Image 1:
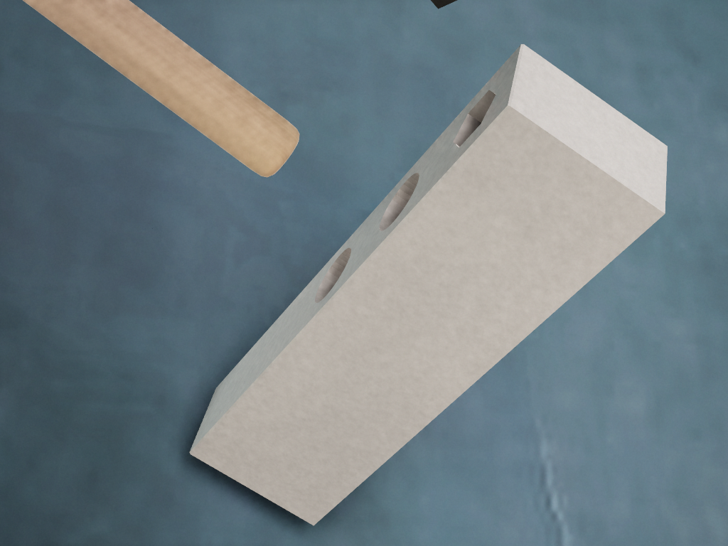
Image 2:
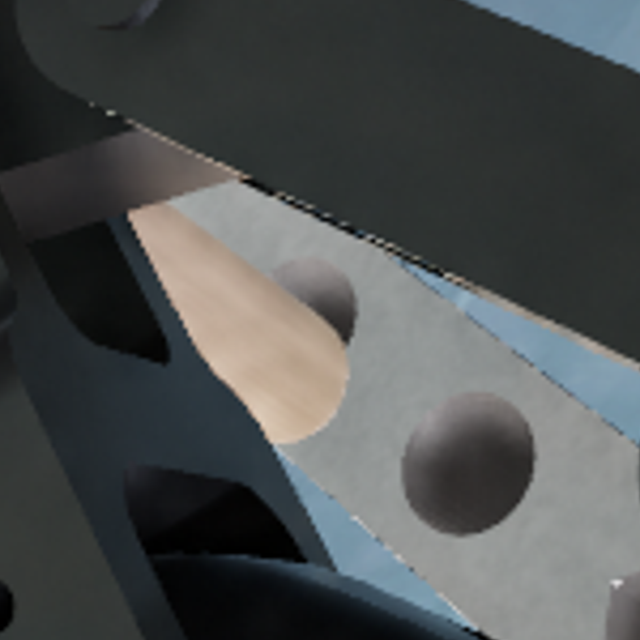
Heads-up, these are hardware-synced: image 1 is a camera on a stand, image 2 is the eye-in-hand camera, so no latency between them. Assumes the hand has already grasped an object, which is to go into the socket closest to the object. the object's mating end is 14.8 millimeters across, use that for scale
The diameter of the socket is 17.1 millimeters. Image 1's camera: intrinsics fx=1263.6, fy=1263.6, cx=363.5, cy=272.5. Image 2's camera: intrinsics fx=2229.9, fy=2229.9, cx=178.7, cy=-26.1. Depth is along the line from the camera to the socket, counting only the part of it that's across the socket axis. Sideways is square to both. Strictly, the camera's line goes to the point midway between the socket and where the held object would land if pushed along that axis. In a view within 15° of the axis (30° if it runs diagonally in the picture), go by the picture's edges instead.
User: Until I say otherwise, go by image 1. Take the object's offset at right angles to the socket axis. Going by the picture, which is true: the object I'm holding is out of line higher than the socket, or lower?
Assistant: lower

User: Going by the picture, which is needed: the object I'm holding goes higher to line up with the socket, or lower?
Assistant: higher

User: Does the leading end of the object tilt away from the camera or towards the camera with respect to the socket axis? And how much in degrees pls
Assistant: 1° away

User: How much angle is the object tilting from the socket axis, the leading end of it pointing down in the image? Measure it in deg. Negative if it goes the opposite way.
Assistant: 4
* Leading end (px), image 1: [285, 157]
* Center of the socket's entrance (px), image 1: [399, 201]
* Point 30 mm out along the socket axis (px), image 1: [298, 135]
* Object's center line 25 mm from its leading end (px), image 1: [201, 94]
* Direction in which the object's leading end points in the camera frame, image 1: [0.78, 0.57, 0.25]
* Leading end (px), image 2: [295, 383]
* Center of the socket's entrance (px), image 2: [467, 462]
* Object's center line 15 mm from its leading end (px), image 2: [230, 339]
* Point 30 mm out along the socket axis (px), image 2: [343, 379]
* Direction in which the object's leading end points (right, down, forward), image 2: [0.48, 0.44, 0.76]
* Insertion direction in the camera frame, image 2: [0.53, 0.45, 0.71]
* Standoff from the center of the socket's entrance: 30 mm
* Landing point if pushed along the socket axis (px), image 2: [420, 464]
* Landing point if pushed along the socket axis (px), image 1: [385, 222]

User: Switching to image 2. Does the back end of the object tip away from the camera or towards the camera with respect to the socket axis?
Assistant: Towards
